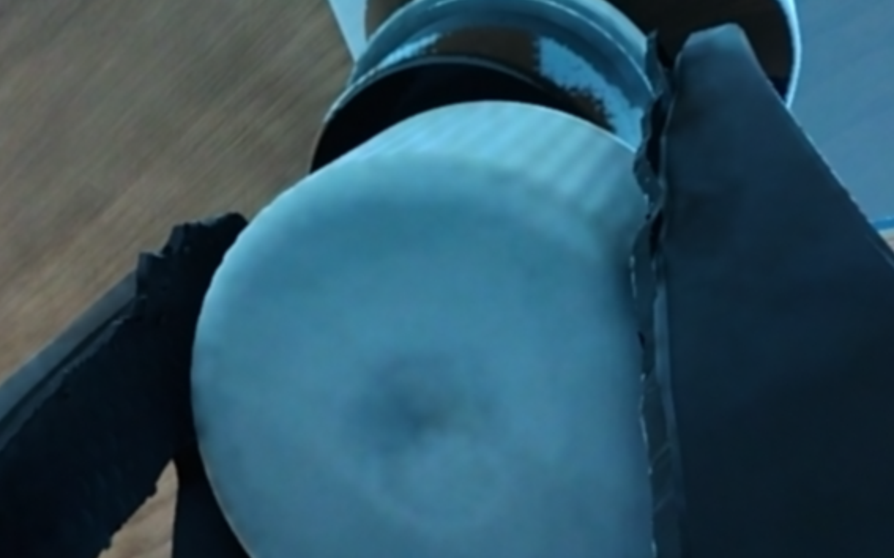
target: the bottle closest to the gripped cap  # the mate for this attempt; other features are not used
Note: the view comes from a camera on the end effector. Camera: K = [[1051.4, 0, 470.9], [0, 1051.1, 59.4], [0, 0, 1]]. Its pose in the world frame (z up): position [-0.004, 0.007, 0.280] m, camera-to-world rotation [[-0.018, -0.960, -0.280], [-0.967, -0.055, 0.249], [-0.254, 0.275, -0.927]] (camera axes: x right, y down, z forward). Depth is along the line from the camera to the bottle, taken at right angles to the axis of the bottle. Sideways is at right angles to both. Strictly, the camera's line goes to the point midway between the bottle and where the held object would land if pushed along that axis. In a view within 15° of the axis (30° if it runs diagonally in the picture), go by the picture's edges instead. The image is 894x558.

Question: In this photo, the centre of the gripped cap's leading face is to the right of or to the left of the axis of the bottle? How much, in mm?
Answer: right, 6.1 mm
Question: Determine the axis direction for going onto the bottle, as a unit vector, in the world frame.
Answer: [0.00, 0.00, -1.00]
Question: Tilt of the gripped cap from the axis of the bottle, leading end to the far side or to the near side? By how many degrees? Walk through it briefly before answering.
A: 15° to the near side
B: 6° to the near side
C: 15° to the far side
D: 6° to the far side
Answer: Leading end at (504, 325)
10 mm back along its center line: (459, 390)
If it were straight, that would be at (465, 413)
The difference has a component of 16.0 px to the near side
At about 14.34 px/mm, that's 16.0 / 14.34 = 1.1 mm
Its tail end leans asin(1.1 / 10) = 6° that way, so its leading end points to the far side
Answer: D
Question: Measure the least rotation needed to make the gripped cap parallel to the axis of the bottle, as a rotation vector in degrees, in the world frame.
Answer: [2, -8, 0]
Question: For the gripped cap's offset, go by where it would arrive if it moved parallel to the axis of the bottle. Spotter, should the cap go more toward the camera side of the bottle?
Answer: Yes
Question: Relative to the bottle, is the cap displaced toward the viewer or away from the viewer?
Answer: Away from the viewer
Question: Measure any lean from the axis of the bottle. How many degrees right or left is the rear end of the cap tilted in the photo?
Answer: 5° left.
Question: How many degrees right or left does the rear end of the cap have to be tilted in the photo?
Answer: 5° right.
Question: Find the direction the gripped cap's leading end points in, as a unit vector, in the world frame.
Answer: [-0.14, -0.04, -0.99]
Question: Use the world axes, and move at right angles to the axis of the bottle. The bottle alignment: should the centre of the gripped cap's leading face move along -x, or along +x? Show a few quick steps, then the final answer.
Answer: Move right ≈ -6.1 mm, along [-0.44, -0.90, 0.00]
Move to the far side ≈ -1.5 mm, along [-0.90, 0.44, 0.00]
x: -6.1 × -0.44 + -1.5 × -0.9 = 4.0 mm
Answer: +x
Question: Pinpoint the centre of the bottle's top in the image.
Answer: (460, 220)
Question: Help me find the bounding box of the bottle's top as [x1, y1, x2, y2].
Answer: [301, 55, 632, 372]
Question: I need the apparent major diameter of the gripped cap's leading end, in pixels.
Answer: 464 px
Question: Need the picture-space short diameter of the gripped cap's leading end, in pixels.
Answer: 413 px
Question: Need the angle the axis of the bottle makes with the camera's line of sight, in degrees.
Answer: 29°
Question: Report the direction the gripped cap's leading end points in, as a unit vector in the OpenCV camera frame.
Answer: [0.29, -0.13, 0.95]
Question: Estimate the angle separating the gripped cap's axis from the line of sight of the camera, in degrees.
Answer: 27°
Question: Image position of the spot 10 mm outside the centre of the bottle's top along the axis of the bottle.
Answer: (418, 286)
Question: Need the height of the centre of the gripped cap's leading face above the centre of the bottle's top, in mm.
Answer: 6.9 mm
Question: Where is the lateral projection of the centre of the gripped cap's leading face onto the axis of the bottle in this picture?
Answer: (432, 264)
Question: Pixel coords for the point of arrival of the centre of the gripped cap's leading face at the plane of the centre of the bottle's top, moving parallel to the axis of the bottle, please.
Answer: (525, 277)
